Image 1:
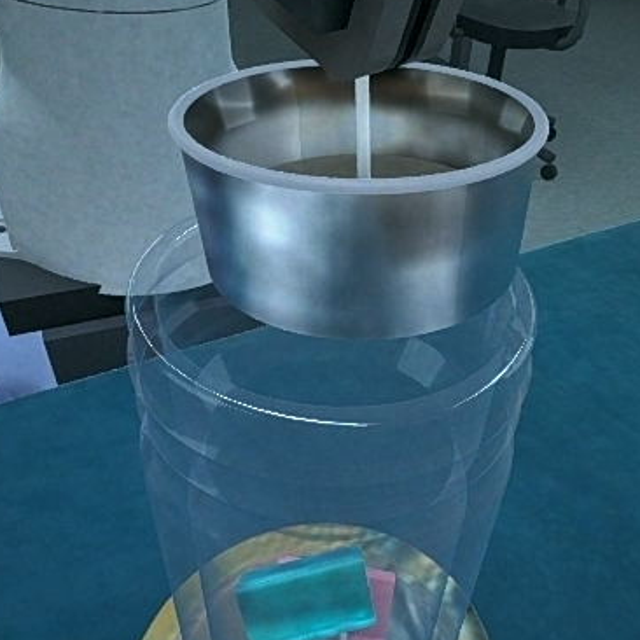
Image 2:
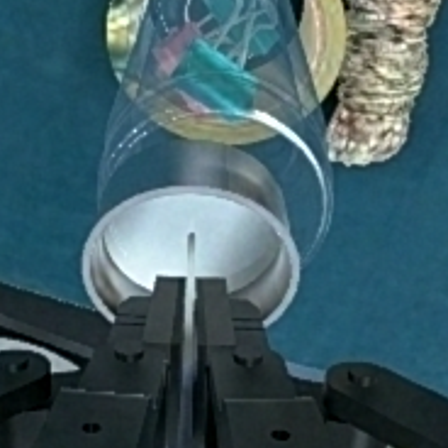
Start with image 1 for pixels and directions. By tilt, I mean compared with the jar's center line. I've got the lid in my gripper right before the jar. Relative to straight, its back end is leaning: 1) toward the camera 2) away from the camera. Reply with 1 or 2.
2
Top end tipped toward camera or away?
away
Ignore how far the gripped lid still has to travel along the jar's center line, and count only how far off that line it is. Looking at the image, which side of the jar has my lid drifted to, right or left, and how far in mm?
Right, 3.4 mm
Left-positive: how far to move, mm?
3.4 mm
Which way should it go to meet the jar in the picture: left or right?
Left
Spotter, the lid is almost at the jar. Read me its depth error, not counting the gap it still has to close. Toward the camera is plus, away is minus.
-4.5 mm
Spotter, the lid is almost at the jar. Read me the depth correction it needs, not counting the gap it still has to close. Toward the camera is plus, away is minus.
+4.5 mm
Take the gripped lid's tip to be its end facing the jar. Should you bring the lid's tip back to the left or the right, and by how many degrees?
The left, 4.5°
